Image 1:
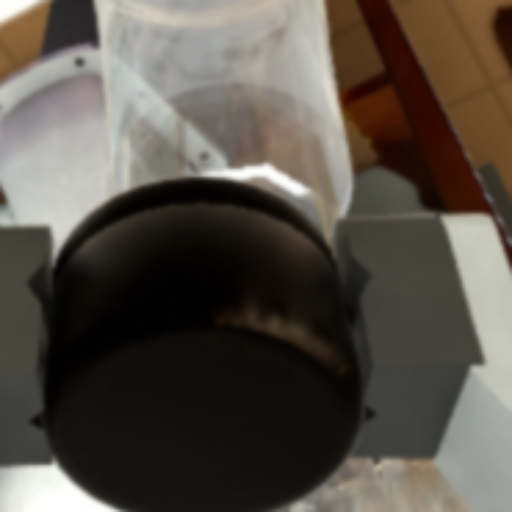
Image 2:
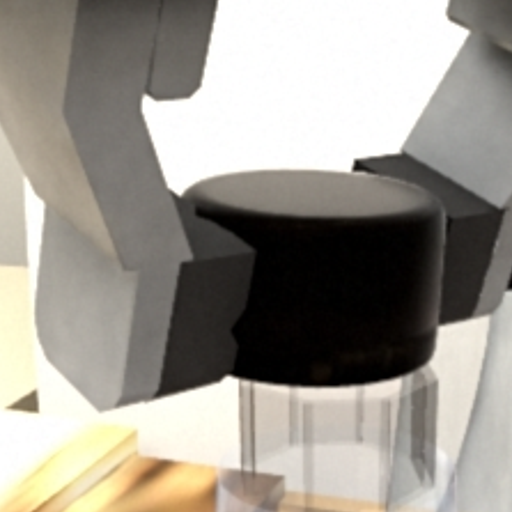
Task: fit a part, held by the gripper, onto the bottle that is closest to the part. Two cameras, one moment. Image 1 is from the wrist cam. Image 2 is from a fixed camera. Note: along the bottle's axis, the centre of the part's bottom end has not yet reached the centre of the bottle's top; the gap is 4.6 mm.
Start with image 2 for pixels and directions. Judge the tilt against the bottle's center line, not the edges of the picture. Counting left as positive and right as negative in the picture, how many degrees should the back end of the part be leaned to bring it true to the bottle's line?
2°
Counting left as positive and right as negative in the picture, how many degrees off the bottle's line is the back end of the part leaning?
-2°
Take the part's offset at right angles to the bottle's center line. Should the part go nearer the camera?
No
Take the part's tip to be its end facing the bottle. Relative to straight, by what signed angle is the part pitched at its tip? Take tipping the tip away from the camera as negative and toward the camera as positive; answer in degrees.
-2°
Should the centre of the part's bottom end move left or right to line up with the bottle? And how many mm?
4 mm right
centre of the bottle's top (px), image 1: (237, 256)
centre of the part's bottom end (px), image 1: (193, 288)
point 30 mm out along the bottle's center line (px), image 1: (265, 494)
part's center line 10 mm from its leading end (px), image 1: (199, 362)
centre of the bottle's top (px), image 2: (335, 370)
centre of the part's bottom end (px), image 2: (305, 341)
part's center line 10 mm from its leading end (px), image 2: (309, 257)
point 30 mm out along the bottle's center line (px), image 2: (338, 118)
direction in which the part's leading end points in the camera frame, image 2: [-0.07, 0.94, 0.34]
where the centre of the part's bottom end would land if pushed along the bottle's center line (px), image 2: (305, 379)
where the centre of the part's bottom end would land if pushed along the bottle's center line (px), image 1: (192, 259)
